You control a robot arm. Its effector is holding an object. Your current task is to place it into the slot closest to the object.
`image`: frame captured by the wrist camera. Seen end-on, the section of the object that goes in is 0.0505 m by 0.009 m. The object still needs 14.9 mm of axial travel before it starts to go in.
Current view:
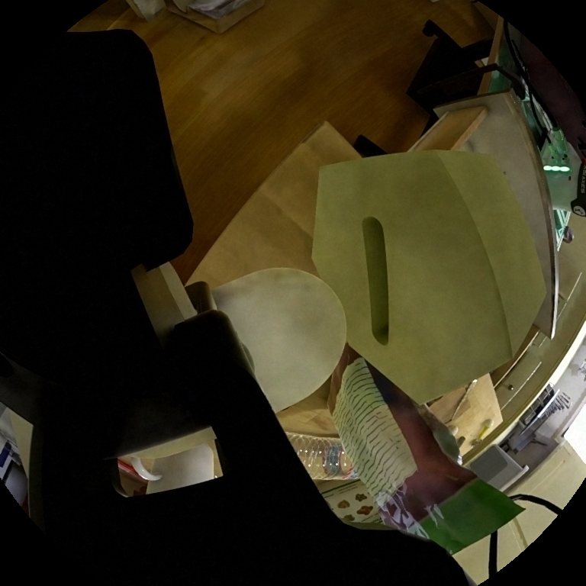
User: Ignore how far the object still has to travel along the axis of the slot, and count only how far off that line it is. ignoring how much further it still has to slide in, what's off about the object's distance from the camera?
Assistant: it's too far
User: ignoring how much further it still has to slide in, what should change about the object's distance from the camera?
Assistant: make it closer
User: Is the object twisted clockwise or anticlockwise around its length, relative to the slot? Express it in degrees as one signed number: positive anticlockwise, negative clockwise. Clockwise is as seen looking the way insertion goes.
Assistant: 4
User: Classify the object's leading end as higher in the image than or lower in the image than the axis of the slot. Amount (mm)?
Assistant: Lower, 2.5 mm
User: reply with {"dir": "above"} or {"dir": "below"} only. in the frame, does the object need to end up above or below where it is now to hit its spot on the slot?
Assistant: {"dir": "above"}
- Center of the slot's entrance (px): (378, 288)
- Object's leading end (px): (342, 314)
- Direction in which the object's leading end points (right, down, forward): [0.88, -0.39, 0.29]
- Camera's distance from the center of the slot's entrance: 8.7 cm
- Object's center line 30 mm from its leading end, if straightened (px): (263, 352)
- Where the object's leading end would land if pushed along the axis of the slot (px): (374, 298)
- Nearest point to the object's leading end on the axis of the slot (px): (345, 305)
